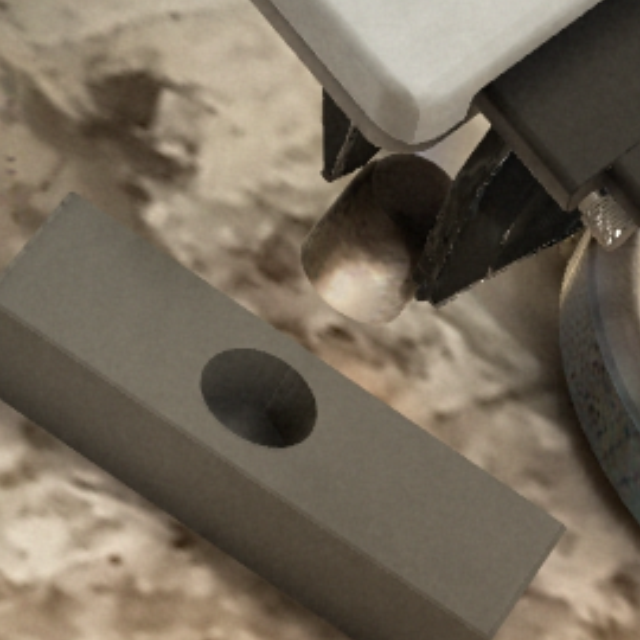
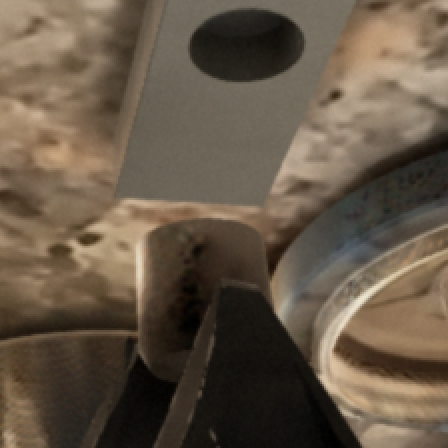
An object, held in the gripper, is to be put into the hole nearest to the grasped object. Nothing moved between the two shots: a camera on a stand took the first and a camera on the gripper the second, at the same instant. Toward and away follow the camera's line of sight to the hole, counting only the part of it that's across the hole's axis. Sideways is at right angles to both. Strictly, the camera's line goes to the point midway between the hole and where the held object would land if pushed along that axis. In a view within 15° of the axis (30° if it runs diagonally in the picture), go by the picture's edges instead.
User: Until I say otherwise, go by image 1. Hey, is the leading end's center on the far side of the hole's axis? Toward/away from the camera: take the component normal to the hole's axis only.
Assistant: no
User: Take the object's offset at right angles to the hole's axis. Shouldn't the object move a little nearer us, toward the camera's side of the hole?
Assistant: No
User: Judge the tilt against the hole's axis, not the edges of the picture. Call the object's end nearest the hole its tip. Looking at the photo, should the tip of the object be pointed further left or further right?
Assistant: It should be pointed further right.
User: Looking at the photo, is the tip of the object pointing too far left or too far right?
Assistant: It's pointing too far left.
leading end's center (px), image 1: x=355, y=273
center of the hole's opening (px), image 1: x=259, y=397
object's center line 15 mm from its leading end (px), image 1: x=412, y=204
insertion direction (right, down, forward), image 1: [-0.41, 0.65, 0.64]
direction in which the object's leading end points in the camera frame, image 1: [-0.50, 0.60, 0.62]
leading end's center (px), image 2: x=200, y=246
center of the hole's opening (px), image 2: x=247, y=47
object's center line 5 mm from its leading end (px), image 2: x=202, y=281
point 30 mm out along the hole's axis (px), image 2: x=266, y=208
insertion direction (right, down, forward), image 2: [-0.09, -0.73, 0.68]
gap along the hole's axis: 35 mm
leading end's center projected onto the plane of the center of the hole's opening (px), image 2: x=187, y=52
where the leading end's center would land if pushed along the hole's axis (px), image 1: x=249, y=442
